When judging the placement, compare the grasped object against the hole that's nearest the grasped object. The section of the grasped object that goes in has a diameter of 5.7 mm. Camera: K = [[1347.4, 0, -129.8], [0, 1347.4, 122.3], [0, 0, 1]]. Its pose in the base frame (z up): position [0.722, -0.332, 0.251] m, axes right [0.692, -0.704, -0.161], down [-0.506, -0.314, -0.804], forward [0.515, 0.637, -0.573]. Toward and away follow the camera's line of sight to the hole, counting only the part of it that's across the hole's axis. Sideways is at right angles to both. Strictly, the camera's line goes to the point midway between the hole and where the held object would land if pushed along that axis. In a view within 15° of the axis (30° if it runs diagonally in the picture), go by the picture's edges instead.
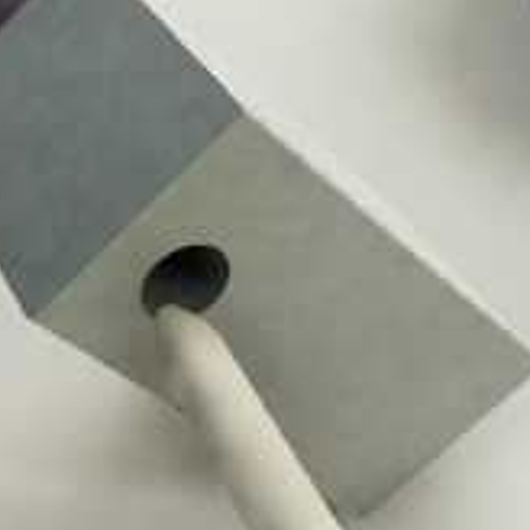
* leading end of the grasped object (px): [167, 314]
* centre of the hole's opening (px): [185, 283]
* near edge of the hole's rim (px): [165, 255]
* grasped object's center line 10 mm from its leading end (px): [210, 387]
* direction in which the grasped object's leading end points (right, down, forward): [-0.15, -0.46, 0.87]
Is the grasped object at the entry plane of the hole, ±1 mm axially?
yes
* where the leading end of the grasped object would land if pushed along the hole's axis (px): [164, 309]
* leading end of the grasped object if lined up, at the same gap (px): [188, 288]
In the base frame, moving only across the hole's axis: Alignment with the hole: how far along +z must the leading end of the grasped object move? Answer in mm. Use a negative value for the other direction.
2
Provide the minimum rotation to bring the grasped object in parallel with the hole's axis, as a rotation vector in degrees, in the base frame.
[5, -3, 6]
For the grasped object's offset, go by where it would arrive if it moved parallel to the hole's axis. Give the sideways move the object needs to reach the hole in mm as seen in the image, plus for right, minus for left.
+3 mm
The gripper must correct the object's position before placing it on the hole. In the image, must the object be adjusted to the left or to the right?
To the right
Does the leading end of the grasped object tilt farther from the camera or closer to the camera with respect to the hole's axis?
farther
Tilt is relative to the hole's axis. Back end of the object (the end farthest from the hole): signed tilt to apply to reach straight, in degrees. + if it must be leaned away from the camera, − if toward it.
8°
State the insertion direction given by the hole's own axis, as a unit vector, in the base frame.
[0.50, 0.86, 0.00]
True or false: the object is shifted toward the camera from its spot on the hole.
False
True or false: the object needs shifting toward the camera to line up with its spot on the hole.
True
